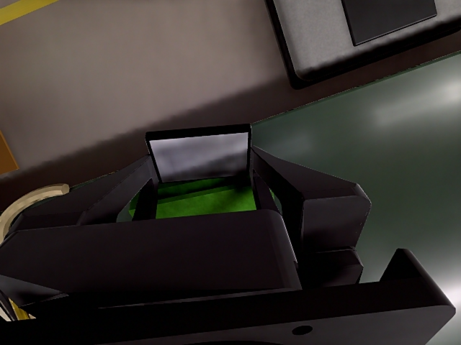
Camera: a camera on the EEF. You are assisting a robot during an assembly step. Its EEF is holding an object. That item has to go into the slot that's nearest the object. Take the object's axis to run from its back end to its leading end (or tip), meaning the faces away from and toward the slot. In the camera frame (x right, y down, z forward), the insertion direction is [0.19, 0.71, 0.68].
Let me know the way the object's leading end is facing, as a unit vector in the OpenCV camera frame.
[0.02, 0.67, 0.74]
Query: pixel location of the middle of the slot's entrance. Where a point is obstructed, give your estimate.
(191, 187)
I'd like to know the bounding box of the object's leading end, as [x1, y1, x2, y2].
[159, 168, 249, 184]
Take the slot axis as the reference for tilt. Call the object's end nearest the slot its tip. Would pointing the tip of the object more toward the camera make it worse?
No
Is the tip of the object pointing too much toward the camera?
No
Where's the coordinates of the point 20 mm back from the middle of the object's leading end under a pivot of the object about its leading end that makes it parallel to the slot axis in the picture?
(194, 149)
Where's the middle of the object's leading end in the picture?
(204, 176)
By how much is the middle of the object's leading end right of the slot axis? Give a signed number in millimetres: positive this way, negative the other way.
+9.4
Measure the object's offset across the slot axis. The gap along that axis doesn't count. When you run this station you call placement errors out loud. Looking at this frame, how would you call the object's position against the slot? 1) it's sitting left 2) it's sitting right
2
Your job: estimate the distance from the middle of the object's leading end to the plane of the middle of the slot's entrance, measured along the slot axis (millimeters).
5.0 mm
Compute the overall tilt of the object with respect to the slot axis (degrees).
11°
